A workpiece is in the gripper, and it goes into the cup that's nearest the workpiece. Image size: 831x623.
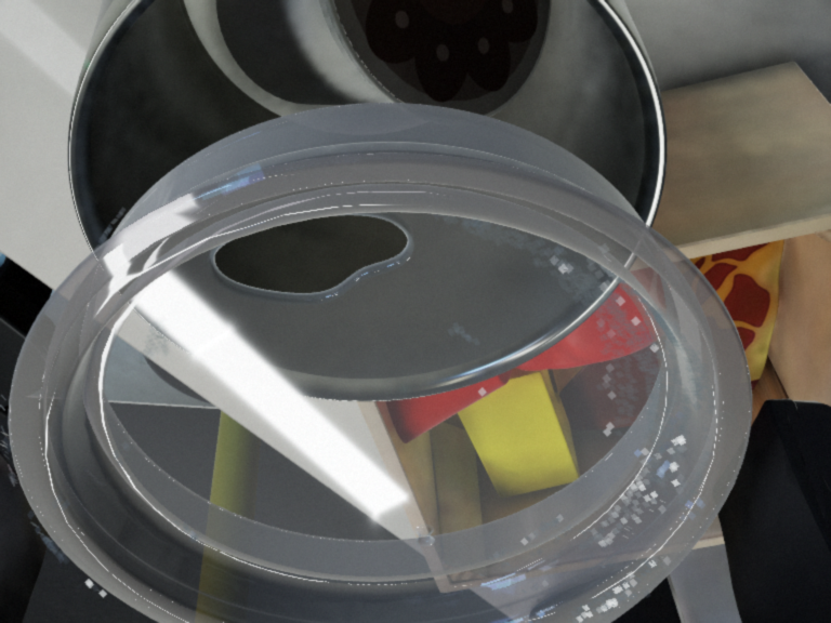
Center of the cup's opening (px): (375, 208)
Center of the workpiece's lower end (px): (381, 366)
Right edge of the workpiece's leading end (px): (670, 352)
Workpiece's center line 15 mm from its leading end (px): (384, 459)
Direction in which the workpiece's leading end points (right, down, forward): [-0.05, -0.63, 0.77]
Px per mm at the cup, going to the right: 7.5
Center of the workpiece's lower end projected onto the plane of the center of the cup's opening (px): (375, 260)

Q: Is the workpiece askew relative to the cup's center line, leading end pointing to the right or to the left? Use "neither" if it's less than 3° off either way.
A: neither

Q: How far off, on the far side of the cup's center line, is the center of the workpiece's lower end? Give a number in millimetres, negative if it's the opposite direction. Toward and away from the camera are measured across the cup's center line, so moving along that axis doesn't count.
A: 9.1

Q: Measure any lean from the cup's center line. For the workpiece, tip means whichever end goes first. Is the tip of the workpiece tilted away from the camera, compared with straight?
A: Yes

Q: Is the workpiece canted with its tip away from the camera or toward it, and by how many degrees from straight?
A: Tip away from the camera, 4°
